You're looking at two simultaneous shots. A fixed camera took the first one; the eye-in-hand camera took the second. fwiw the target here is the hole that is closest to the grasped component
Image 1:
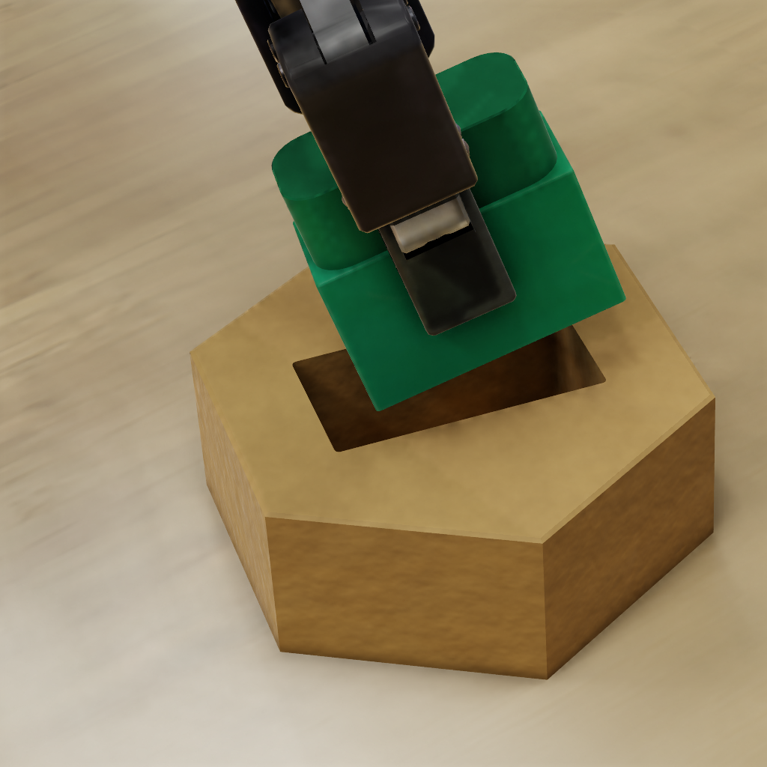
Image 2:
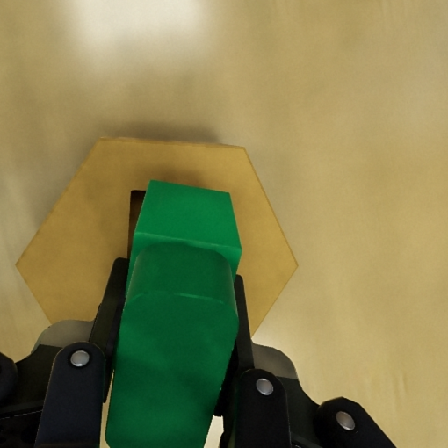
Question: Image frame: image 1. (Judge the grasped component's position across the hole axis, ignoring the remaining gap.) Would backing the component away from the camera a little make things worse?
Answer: Yes

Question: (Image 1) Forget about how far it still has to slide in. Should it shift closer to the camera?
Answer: Yes

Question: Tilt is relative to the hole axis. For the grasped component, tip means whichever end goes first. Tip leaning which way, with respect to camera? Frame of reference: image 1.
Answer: Toward the camera.

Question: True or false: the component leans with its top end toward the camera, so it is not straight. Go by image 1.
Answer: False

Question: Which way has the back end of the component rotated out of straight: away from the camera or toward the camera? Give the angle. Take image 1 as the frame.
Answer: Away from the camera, 4°

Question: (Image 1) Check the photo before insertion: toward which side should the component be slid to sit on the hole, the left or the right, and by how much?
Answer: The left, 10 mm

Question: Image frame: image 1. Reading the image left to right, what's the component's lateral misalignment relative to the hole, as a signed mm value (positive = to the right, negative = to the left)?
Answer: +10 mm

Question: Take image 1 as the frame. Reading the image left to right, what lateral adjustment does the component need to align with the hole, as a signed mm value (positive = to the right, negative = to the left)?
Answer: -10 mm

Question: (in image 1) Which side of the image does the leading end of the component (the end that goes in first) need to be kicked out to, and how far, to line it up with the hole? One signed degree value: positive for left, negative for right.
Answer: 18°

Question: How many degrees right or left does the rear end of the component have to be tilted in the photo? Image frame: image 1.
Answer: 18° right.

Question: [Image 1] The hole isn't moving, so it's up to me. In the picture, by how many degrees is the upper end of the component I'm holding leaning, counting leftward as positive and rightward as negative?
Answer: 18°

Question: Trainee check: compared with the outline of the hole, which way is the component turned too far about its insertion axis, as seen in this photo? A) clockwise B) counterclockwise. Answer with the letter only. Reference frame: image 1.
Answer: A
